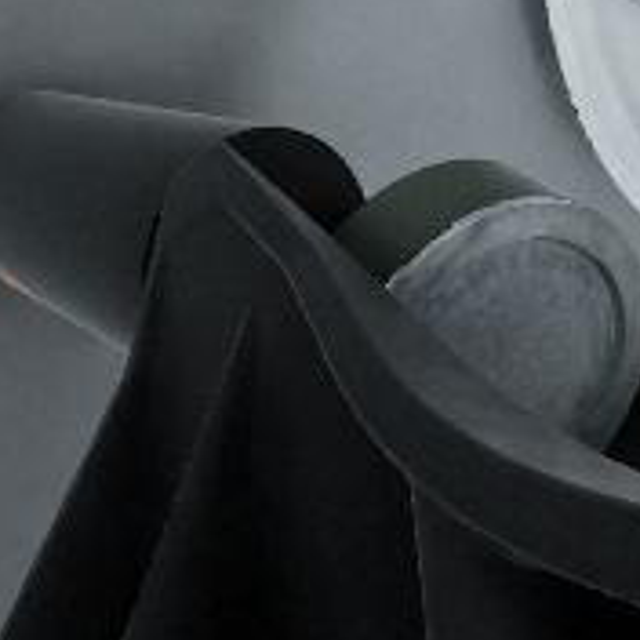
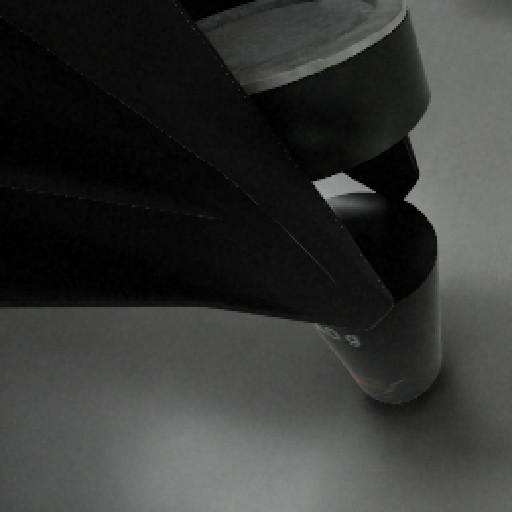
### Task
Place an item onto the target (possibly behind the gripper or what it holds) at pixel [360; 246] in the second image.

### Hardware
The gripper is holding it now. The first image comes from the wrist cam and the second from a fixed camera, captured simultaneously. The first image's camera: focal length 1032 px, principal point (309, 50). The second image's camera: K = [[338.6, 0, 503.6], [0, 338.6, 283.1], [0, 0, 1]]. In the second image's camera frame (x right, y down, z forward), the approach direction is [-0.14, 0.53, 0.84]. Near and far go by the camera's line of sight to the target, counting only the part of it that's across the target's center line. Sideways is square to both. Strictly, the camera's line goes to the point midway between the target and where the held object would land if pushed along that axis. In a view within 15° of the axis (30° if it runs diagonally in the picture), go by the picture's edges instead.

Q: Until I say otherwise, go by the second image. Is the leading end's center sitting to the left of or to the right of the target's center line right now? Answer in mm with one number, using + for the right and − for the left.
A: 0.3
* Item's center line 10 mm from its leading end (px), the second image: (279, 50)
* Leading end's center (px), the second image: (317, 116)
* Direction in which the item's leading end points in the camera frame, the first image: [-0.44, -0.24, 0.86]
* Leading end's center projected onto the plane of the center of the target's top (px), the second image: (361, 246)
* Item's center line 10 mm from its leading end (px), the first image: (492, 365)
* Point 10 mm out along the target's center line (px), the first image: (307, 278)
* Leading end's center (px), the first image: (441, 322)
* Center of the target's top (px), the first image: (266, 264)
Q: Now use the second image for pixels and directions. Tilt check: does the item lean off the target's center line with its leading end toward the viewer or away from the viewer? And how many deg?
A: Toward, 11°
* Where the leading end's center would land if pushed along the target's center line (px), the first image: (267, 262)
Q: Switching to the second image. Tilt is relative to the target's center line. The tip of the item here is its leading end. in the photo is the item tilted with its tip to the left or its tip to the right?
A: right
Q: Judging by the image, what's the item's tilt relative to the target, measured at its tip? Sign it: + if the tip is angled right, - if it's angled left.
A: 11°
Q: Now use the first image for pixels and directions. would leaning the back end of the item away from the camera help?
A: yes
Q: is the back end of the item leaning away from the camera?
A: no
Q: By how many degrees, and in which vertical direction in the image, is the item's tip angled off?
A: 15° up
